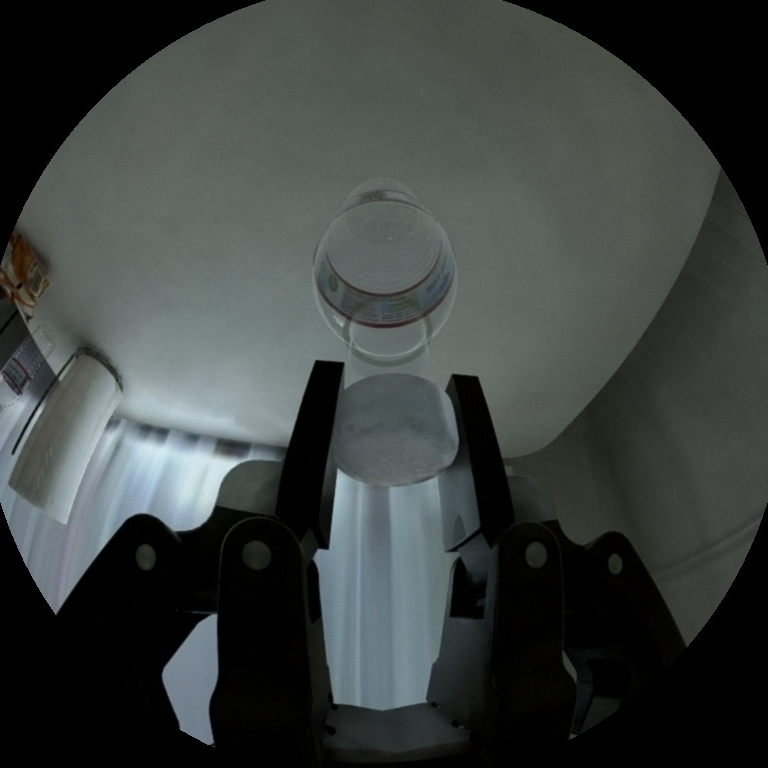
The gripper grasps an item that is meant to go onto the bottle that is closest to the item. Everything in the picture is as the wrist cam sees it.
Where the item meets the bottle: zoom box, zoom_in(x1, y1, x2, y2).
zoom_in(270, 260, 490, 480)
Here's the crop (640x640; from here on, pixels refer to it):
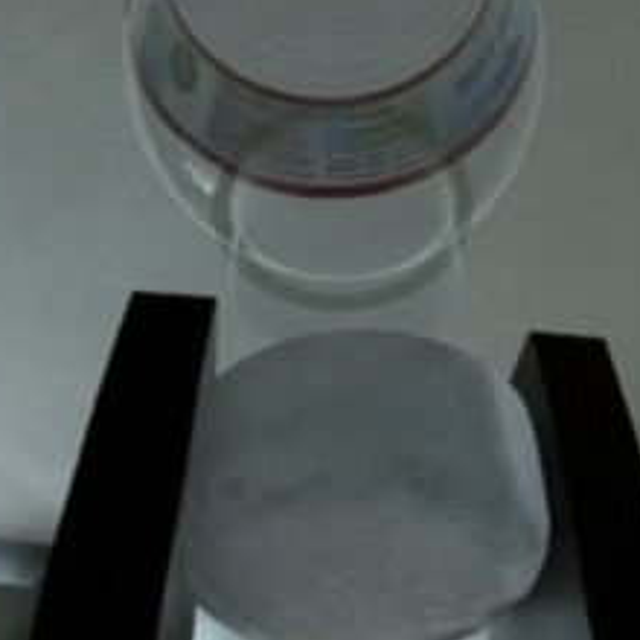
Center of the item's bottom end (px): [357, 460]
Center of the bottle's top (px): [345, 278]
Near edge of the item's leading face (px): [352, 324]
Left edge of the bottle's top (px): [229, 284]
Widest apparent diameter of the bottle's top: 232 px
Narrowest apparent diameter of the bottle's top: 175 px
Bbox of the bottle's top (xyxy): [229, 182, 461, 358]
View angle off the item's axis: 49 degrees
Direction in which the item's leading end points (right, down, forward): [0.00, -0.67, 0.74]
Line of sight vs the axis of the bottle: 41 degrees
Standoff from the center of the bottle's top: 20.2 mm
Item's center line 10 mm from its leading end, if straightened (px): [362, 569]
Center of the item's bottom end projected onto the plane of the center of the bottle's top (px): [349, 291]
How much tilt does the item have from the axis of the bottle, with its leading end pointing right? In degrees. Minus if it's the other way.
1
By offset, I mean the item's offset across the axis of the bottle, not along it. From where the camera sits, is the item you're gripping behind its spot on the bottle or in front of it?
Behind
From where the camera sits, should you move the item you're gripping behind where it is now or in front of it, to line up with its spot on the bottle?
In front
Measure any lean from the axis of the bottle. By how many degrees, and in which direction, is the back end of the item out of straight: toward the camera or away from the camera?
5°, toward the camera
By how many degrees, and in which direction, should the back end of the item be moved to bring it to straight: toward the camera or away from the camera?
5°, away from the camera
